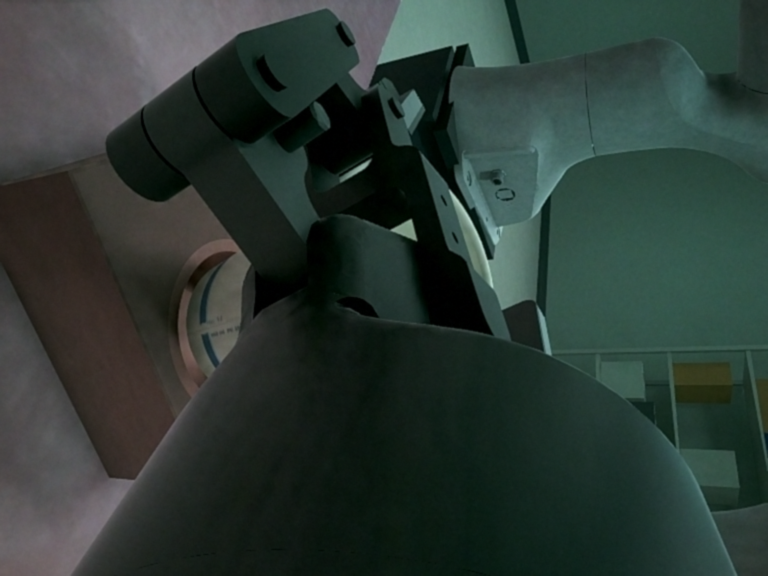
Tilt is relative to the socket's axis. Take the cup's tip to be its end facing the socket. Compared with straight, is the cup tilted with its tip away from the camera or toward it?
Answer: It's tilted with its tip away from the camera.
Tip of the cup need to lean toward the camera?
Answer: Yes
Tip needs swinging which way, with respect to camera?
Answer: Toward the camera.
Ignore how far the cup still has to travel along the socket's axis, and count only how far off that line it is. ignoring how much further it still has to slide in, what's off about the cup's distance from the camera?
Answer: it's too close
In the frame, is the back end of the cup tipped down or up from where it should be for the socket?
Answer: up
